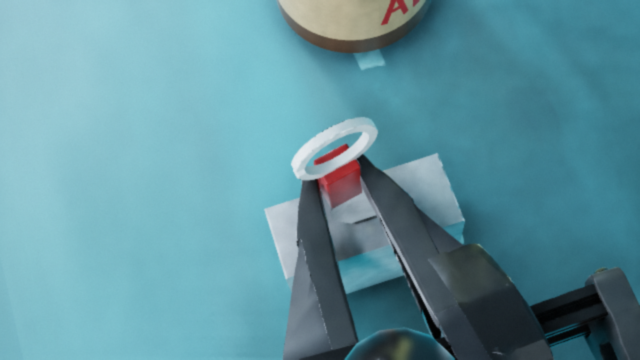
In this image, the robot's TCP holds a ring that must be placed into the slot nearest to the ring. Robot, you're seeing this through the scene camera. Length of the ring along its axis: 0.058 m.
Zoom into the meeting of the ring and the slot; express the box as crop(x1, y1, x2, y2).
crop(260, 100, 460, 300)
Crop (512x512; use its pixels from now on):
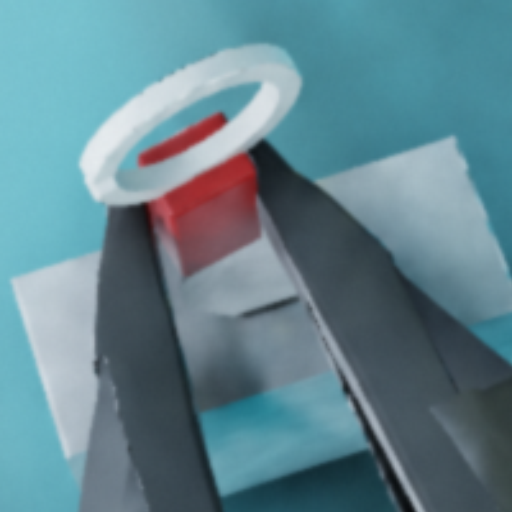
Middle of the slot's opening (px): (275, 267)
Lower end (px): (207, 228)
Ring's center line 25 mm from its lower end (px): (198, 171)
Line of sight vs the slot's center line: 19.2°
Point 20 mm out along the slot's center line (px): (272, 221)
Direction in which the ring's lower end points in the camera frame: [0.07, 0.33, 0.94]
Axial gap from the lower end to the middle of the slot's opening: 2.8 mm
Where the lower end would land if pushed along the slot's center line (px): (208, 235)

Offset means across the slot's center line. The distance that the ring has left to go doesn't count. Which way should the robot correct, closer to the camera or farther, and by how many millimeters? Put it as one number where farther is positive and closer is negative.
-6.3 mm

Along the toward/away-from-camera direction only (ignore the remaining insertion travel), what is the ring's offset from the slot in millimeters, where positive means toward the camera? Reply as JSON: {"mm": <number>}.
{"mm": -6.3}

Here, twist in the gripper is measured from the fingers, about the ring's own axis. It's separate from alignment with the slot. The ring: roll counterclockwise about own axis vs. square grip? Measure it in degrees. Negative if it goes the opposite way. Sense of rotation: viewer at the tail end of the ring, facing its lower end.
+9.5

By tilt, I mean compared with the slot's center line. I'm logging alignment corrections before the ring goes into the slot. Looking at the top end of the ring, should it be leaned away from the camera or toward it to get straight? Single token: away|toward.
away

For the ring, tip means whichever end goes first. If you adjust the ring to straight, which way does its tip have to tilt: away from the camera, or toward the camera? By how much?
Toward the camera, 1.5 degrees
